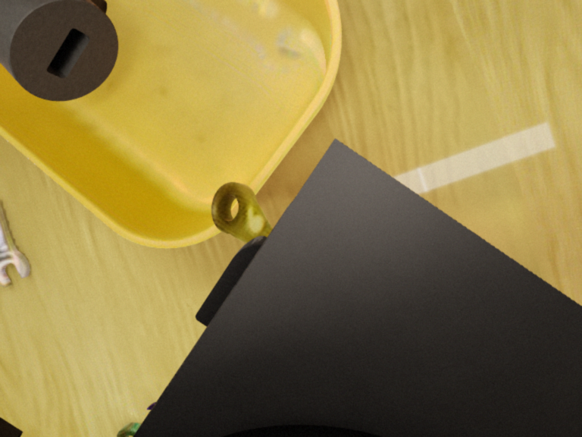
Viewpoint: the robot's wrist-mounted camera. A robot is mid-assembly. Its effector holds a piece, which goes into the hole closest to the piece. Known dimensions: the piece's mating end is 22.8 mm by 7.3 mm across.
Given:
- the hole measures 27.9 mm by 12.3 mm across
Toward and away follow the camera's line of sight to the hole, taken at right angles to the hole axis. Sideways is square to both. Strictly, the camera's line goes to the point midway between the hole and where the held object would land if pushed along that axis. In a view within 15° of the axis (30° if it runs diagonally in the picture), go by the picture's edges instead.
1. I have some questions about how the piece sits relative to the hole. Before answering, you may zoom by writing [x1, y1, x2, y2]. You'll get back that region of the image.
[10, 0, 350, 340]
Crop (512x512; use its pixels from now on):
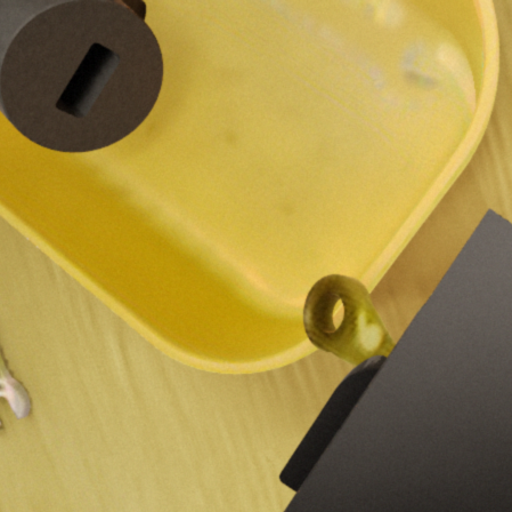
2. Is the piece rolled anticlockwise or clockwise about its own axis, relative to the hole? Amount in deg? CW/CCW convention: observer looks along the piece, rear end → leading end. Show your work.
Across its leading end, its midline runs from (308, 308) to (324, 277)
Matched to the hole, that would run from (306, 307) to (326, 277)
So it's rolled about 9° anticlockwise
Answer: anticlockwise, 9°
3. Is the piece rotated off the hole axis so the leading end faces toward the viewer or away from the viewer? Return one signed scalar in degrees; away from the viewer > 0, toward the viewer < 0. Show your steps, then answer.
If it were straight, the piece would be seen about 63° from end-on
It's seen about 50° from end-on
Its rear end leans 63 - 50 = 13° toward the viewer, so its leading end points away from the viewer
Answer: 13
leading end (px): (316, 292)
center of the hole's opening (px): (88, 81)
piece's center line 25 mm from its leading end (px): (365, 340)
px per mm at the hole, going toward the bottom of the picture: 2.8
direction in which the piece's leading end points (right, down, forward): [-0.64, -0.57, 0.52]
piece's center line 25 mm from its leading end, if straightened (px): (371, 347)
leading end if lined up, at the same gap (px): (307, 300)
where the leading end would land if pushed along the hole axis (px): (96, 76)
